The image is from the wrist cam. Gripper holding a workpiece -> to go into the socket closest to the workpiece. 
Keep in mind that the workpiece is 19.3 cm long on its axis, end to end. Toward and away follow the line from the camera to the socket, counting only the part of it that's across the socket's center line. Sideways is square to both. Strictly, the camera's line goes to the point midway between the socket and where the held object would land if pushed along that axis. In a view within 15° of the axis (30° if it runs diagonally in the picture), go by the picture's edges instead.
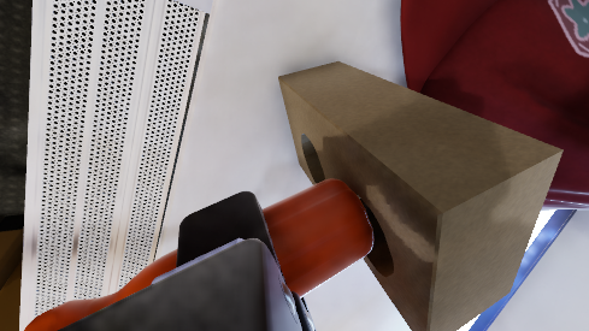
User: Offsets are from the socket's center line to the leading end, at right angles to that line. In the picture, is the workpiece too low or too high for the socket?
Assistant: It's too high in the picture.
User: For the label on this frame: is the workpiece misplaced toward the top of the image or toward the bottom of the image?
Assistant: Top
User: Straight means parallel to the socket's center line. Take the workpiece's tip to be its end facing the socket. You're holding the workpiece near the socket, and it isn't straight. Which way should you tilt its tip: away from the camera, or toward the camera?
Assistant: toward
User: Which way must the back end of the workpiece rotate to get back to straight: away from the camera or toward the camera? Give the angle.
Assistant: Away from the camera, 2°
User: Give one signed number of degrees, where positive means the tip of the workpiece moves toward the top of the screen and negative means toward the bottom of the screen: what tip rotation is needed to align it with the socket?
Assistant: -4
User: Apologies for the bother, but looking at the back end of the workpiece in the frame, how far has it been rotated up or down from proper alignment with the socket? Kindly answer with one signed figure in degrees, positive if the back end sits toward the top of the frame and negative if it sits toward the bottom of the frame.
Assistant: -4°
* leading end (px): (355,211)
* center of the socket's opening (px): (367,233)
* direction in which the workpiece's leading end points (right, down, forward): [0.86, -0.37, 0.35]
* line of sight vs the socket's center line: 73°
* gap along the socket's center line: 0.6 mm
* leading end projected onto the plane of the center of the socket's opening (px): (357,210)
